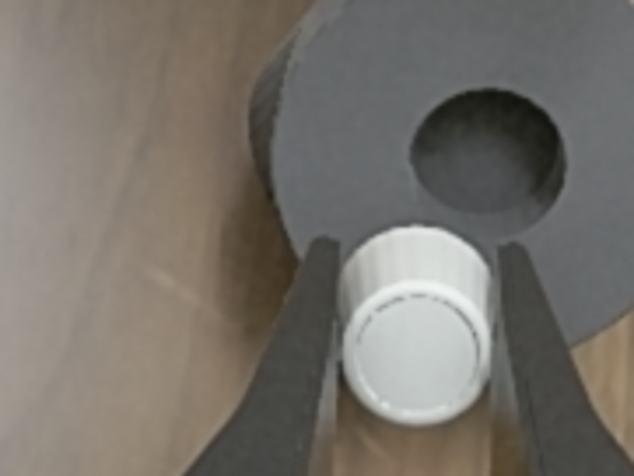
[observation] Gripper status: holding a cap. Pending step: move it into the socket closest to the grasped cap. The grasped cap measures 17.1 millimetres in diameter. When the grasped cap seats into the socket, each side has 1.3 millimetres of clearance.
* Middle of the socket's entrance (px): [487, 165]
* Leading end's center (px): [415, 304]
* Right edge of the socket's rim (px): [566, 156]
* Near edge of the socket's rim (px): [478, 88]
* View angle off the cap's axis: 17 deg
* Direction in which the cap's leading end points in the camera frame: [-0.01, -0.14, 0.99]
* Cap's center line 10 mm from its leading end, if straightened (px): [417, 341]
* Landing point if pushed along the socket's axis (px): [411, 200]
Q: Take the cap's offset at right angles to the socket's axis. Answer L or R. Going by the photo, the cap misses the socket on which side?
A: L
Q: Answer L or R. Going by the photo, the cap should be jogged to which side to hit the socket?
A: R
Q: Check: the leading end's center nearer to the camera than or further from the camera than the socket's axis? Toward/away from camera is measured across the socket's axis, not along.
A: Further
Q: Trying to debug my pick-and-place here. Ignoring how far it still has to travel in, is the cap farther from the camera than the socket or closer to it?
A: Farther
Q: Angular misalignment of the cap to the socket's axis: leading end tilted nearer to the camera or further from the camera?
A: Further
